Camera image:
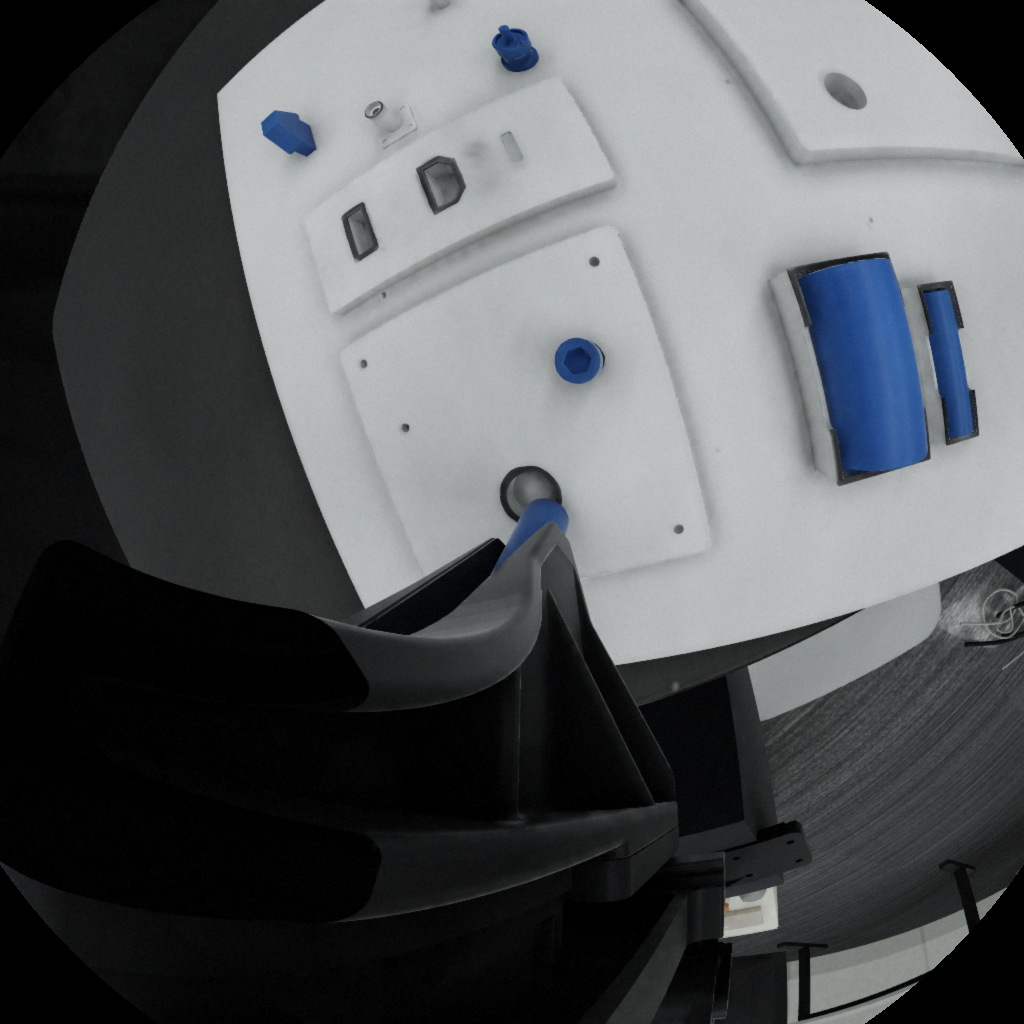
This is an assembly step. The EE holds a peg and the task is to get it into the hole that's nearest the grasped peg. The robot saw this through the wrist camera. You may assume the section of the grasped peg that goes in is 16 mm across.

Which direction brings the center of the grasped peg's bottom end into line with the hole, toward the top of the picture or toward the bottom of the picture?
Up
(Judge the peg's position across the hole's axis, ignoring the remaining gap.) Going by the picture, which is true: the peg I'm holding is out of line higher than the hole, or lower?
lower
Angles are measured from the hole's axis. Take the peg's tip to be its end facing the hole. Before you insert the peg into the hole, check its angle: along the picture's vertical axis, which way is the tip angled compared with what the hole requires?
Up
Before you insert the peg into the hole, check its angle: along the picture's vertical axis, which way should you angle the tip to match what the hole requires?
Down
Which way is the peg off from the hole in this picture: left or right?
right
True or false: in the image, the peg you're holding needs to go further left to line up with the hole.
True
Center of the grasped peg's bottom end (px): (545, 519)
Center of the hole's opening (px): (530, 497)
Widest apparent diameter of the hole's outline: 50 px
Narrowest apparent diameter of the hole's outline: 46 px
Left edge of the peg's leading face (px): (522, 517)
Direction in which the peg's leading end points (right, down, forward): [0.25, -0.42, 0.87]
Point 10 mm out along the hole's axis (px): (522, 506)
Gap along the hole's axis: 3 mm
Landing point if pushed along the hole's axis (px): (547, 516)
